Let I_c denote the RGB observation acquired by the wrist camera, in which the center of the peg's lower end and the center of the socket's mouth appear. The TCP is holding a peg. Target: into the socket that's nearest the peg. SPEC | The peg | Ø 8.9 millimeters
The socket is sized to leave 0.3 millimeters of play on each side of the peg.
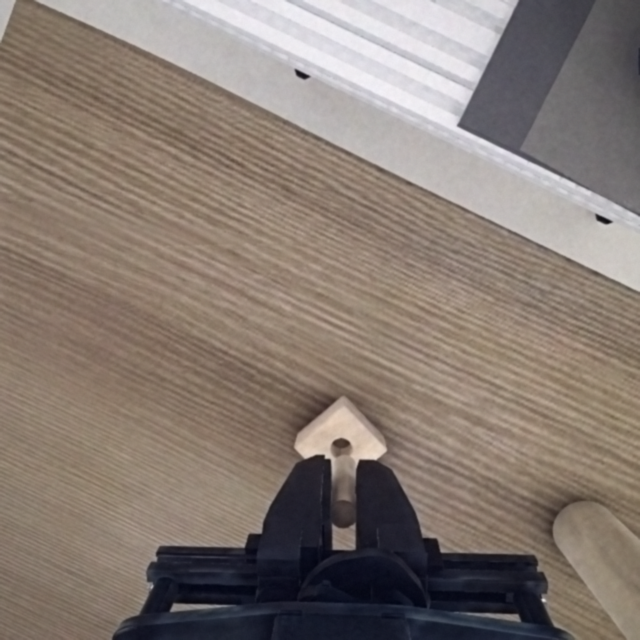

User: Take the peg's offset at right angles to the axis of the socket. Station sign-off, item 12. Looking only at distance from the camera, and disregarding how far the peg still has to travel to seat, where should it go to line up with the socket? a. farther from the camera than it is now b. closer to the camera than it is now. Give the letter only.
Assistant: a
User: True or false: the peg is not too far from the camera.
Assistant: True
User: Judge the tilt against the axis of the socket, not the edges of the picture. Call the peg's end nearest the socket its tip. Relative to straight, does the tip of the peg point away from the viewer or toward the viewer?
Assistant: away
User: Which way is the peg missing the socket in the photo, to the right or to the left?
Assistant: It's missing it to the right.
